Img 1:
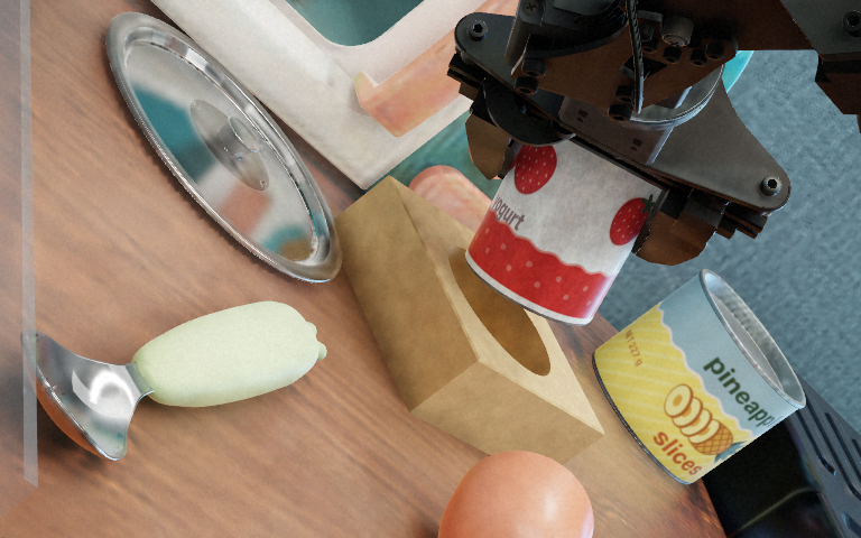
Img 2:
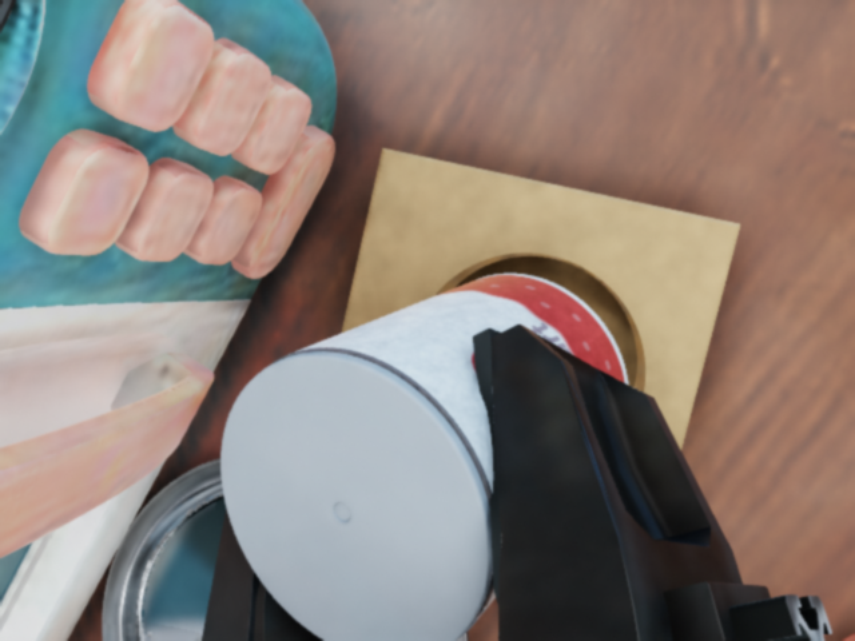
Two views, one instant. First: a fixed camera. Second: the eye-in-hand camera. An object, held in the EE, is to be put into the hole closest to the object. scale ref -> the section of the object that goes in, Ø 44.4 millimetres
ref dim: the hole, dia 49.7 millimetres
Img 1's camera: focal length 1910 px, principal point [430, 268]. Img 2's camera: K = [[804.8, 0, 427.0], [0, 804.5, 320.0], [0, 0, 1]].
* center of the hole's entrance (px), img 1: [500, 310]
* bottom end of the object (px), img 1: [526, 288]
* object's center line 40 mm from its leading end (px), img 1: [587, 177]
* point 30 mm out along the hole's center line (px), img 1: [575, 253]
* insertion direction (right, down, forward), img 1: [-0.76, 0.59, 0.28]
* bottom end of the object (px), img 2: [520, 382]
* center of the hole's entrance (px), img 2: [524, 371]
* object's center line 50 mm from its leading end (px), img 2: [381, 483]
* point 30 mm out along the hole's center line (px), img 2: [514, 389]
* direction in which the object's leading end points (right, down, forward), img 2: [0.50, -0.23, 0.83]
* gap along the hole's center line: 1.14 cm
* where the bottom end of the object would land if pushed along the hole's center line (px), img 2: [523, 375]
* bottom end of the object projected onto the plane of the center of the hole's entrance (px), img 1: [498, 310]

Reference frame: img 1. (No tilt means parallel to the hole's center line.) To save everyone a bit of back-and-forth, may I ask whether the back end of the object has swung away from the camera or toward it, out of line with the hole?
Toward

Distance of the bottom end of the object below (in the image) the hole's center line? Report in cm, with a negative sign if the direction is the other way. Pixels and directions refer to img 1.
-0.04

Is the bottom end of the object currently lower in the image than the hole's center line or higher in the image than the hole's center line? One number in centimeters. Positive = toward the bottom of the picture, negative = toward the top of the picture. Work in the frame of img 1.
-0.04

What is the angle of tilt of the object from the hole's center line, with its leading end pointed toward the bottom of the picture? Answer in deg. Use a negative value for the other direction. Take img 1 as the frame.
23

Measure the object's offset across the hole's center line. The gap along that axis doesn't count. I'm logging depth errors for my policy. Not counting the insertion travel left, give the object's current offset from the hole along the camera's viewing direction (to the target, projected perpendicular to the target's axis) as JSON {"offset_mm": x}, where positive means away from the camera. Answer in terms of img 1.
{"offset_mm": -0.9}

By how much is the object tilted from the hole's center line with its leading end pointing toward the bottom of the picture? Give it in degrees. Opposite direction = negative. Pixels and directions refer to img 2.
-11

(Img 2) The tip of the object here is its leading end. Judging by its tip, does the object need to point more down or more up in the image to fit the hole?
down
